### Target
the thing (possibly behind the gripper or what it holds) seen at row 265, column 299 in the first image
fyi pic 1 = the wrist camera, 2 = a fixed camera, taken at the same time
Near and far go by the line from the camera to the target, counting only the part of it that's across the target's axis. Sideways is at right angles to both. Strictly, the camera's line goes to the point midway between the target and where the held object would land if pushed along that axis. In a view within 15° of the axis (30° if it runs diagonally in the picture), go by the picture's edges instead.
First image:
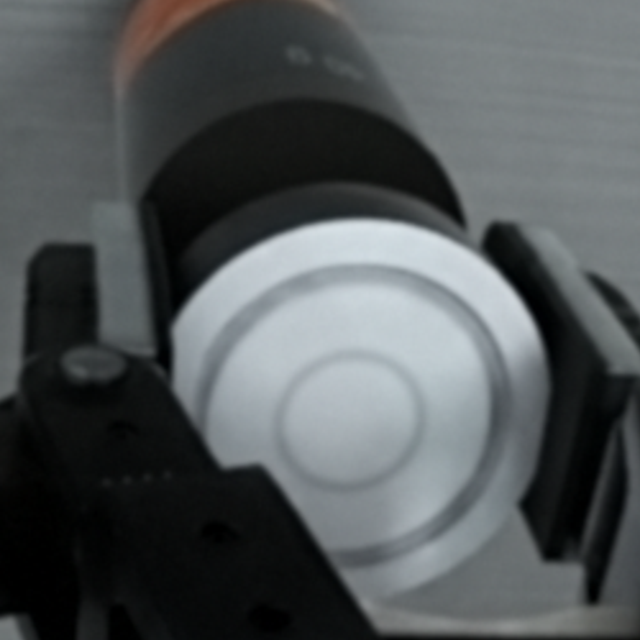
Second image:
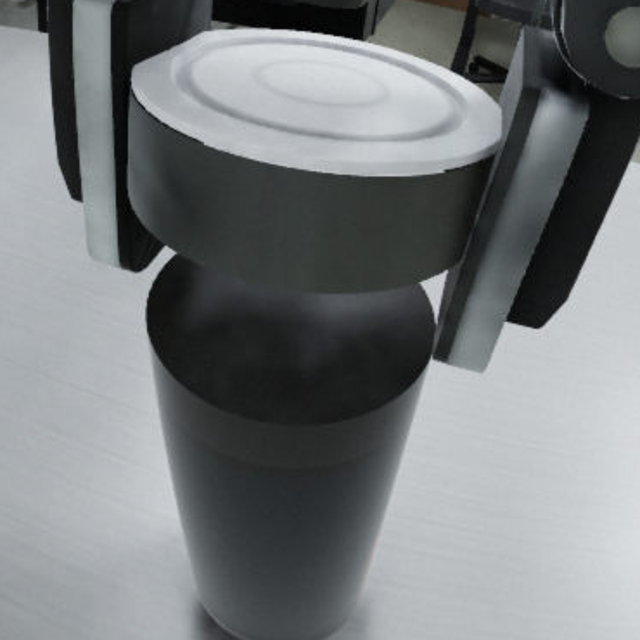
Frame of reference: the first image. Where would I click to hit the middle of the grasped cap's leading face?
[330, 371]
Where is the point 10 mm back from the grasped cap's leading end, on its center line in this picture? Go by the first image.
[346, 411]
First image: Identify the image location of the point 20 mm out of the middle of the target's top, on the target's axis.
[322, 345]
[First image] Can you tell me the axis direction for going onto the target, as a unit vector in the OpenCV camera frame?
[0.07, -0.51, 0.86]
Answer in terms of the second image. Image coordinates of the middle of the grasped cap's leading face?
[305, 186]
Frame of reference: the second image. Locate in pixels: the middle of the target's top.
[292, 306]
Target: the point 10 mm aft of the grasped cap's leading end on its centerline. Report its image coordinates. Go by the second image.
[318, 104]
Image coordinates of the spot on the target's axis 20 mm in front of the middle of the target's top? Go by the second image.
[303, 183]
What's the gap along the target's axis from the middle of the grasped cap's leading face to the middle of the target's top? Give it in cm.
2.13 cm
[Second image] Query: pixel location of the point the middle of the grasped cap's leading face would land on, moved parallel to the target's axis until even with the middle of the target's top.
[293, 320]
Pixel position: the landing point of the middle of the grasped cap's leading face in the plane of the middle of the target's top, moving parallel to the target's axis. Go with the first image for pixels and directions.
[304, 284]
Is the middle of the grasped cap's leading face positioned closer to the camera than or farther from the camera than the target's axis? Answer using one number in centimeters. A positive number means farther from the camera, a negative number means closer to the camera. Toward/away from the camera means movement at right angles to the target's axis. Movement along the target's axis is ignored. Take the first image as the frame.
0.26
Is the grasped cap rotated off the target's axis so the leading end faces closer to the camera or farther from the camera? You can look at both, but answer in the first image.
farther
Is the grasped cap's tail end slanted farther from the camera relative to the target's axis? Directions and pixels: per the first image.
no
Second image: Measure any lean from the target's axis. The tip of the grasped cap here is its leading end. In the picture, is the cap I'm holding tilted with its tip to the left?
Yes
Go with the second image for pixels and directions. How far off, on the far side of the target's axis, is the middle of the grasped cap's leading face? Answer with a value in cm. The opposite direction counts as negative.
-0.26
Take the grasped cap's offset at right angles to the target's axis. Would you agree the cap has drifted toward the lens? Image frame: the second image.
Yes
